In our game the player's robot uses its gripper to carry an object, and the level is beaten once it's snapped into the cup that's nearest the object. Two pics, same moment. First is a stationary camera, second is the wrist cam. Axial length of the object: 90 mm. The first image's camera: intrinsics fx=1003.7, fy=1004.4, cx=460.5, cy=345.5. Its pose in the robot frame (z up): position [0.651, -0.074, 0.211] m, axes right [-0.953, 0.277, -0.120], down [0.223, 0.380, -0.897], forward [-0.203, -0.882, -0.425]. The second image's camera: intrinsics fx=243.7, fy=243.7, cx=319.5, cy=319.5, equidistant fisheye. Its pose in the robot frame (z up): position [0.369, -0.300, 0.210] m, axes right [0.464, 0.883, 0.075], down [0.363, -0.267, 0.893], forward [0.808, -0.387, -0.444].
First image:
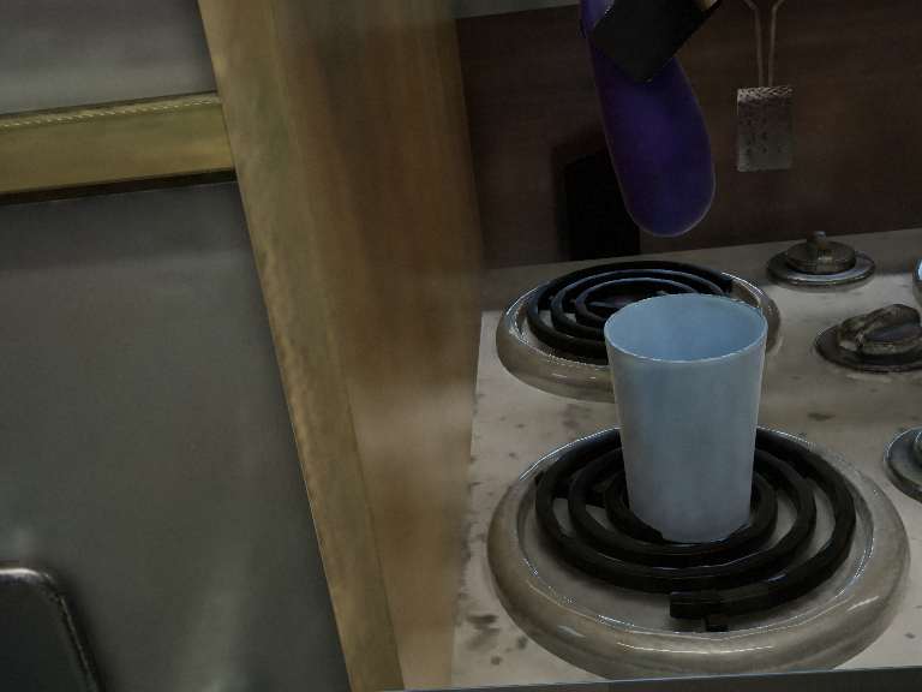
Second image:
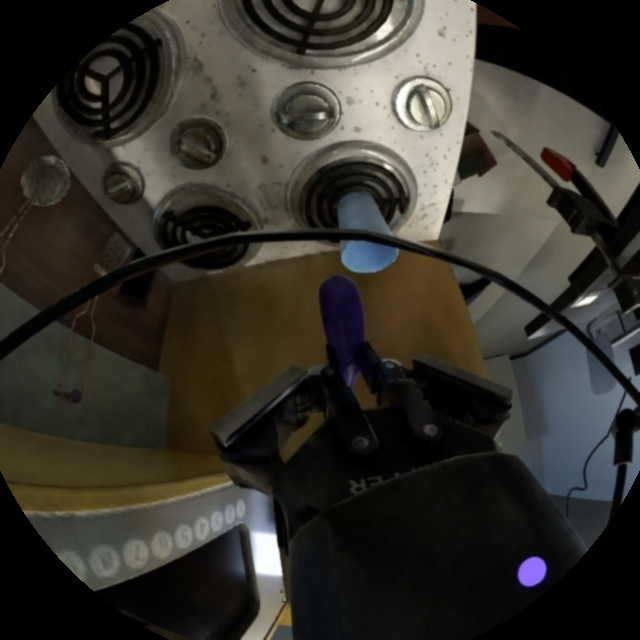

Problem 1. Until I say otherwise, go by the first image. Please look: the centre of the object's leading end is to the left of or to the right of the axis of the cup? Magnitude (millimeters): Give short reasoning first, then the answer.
Leading end at (678, 231), cup at (684, 325)
Gap along the axis ≈ 19.0 mm
Pushed straight in, it lands at (680, 285)
Its miss has a component of 2.9 px to the left
Scale that way ≈ 3.26 px/mm
Offset = 2.9 / 3.26 = 0.9 mm
Answer: left, 0.9 mm

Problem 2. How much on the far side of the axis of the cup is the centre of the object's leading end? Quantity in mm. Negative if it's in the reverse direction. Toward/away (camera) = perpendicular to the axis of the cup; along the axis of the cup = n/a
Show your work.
The first image: leading end at (678, 231), cup at (684, 325)
The second image: leading end at (335, 276), cup at (370, 255)
Let g be the gap along the axis, d the offset away from the first image's camera, and s the offset to the right in the first image
s ≈ -0.9 mm
In the first image it looks 30.2 mm out along the axis: 0.91 g + 0.42 d = 30.2
In the second image it looks -29.6 mm across the axis (right is positive): -0.95 d + 0.31 s = -29.6
Solving: g = 18.9 mm, d = 30.9 mm
Answer: +30.9

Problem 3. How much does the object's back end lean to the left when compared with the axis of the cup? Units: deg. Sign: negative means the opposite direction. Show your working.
Leading end at (678, 231)
50 mm back along its center line: (635, 82)
If it were straight, that would be at (674, 72)
The difference has a component of 39.3 px to the left
At about 3.41 px/mm, that's 39.3 / 3.41 = 11.5 mm
Its back end leans asin(11.5 / 50) = 13° that way, so its leading end points to the right
Answer: +13

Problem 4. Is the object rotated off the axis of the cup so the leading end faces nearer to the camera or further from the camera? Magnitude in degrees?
further, 3°
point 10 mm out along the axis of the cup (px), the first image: (683, 295)
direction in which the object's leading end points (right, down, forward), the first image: [0.35, 0.84, 0.41]
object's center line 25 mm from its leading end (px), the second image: (340, 307)
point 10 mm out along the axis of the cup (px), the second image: (372, 264)
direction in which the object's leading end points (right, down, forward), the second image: [-0.13, -0.97, 0.22]
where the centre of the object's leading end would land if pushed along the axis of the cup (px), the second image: (332, 257)
